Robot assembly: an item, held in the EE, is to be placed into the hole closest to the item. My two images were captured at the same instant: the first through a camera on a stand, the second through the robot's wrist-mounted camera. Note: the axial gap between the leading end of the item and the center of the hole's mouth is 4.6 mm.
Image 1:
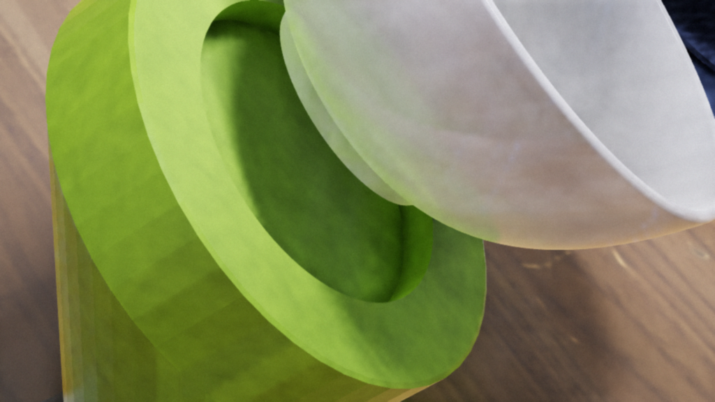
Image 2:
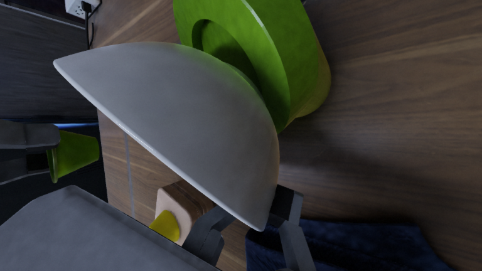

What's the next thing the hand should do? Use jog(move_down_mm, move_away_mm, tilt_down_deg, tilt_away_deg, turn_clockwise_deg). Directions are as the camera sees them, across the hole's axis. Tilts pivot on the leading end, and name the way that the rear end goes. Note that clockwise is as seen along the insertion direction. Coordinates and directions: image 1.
jog(4.9, -17.0, 1, -8, 0)
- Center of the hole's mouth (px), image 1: (322, 148)
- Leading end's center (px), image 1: (354, 105)
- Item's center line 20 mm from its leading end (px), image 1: (417, 63)
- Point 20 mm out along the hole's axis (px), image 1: (382, 110)
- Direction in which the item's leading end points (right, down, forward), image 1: [-0.78, 0.50, 0.38]
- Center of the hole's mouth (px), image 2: (225, 77)
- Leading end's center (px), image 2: (235, 94)
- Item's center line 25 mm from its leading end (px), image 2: (215, 116)
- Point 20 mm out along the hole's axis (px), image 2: (206, 90)
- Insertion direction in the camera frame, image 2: [0.71, -0.63, 0.30]
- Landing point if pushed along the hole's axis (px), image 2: (239, 91)
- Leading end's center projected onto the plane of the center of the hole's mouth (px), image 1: (340, 113)
